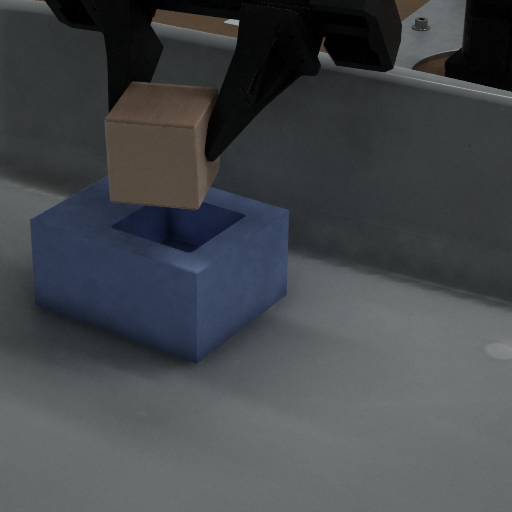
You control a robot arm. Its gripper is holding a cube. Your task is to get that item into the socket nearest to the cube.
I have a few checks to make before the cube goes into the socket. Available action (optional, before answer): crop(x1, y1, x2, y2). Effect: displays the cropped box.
crop(0, 70, 270, 340)
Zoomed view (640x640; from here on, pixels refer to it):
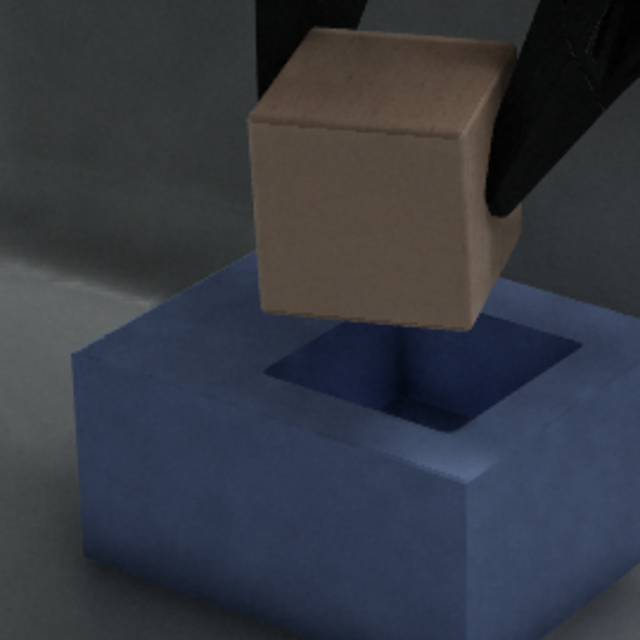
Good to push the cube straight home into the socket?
Not yet. Tilt the cube's back end 2.1 deg away from the camera, pivoting on its leading end. Twist it 20.5 deg clockwise, as seen from its back end. Move the cube 6 mm right and 12 mm away from the camera. Then push it straight in.
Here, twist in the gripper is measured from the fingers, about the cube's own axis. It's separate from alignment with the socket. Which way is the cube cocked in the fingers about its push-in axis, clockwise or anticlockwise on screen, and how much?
anticlockwise, 8.8°
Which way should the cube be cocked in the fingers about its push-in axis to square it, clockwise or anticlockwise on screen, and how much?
clockwise, 8.8°
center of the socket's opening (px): x=424, y=358
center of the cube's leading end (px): x=394, y=274
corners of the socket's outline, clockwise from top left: x=259, y=372, x=399, y=287, x=585, y=344, x=450, y=434
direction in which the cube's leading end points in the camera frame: [0.01, 0.86, 0.50]
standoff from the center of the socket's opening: 26 mm
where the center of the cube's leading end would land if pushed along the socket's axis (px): x=395, y=383
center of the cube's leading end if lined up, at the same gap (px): x=422, y=250
